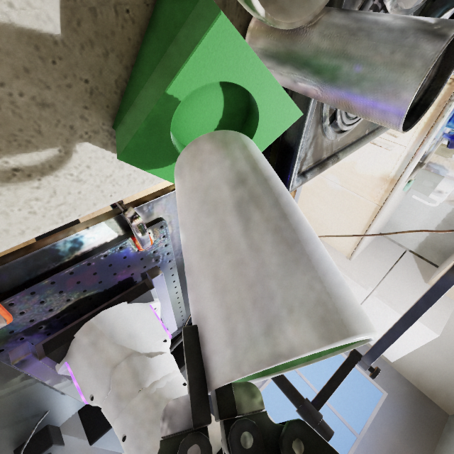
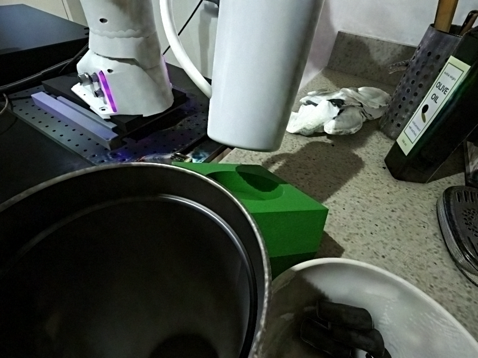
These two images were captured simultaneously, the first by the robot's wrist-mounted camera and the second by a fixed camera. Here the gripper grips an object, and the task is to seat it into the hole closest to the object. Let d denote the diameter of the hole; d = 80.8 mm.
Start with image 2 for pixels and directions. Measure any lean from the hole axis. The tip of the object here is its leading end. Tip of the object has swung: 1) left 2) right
1
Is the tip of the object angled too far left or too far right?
Too far left
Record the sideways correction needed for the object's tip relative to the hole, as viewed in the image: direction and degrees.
Right, 3°
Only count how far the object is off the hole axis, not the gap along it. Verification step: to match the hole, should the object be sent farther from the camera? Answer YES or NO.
NO
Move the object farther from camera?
No
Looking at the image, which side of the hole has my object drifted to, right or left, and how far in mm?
Left, 6.0 mm
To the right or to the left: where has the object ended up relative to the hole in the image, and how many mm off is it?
To the left, 6.0 mm
